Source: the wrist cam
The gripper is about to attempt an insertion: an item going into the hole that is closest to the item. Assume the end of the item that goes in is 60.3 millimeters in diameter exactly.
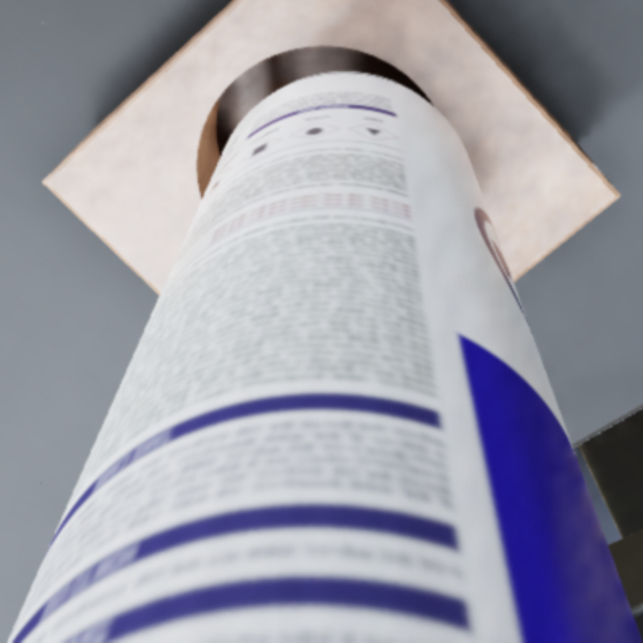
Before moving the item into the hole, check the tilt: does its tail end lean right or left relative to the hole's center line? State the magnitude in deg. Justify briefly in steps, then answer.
Leading end at (345, 187)
50 mm back along its center line: (340, 304)
If it were straight, that would be at (343, 298)
The difference has a component of 2.8 px left
At about 5.62 px/mm, that's 2.8 / 5.62 = 0.5 mm
Its tail end leans asin(0.5 / 50) = 1° that way, so its leading end points right
So: 1° left
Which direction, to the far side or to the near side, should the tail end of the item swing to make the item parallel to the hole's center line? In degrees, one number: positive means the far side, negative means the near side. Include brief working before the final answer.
Leading end at (345, 187)
50 mm back along its center line: (340, 304)
If it were straight, that would be at (343, 298)
The difference has a component of 6.7 px to the far side
At about 5.15 px/mm, that's 6.7 / 5.15 = 1.3 mm
Its tail end leans asin(1.3 / 50) = 1° that way, so its leading end points to the near side
So: -1
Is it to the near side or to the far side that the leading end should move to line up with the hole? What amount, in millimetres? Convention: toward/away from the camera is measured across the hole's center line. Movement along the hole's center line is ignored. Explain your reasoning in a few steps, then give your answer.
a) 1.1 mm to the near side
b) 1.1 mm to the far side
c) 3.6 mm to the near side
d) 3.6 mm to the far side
Leading end at (345, 187), hole at (323, 170)
Gap along the axis ≈ 1.2 mm
Pushed straight in, it lands at (345, 185)
Its miss has a component of 14.2 px to the far side
Scale that way ≈ 3.93 px/mm
Offset = 14.2 / 3.93 = 3.6 mm
So: c
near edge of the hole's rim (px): (329, 45)
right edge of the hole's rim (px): (451, 176)
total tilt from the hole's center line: 2°
